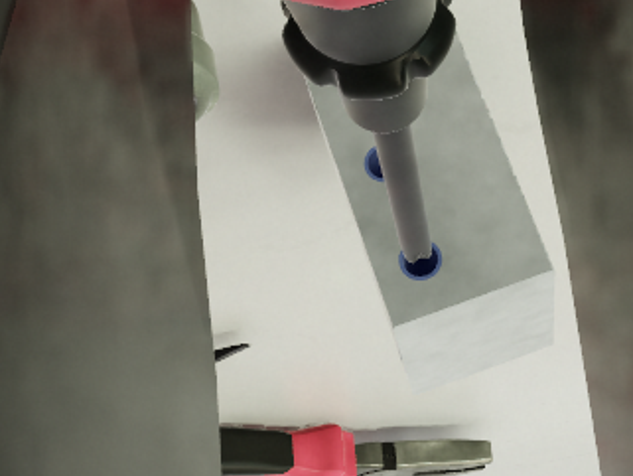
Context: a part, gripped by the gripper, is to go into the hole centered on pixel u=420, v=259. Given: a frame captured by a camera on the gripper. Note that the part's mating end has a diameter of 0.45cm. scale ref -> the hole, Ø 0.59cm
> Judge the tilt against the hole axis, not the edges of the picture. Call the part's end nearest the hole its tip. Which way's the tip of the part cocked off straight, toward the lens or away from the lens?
Away
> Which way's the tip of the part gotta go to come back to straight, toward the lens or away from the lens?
Toward
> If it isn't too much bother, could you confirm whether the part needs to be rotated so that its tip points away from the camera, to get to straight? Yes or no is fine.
No
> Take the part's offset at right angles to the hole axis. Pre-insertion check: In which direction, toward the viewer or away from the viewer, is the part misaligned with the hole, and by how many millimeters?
Toward the viewer, 9.6 mm
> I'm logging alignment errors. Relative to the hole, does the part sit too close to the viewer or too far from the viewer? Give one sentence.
It sits too close to the viewer.
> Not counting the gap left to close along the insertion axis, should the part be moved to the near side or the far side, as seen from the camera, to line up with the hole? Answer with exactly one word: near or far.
far
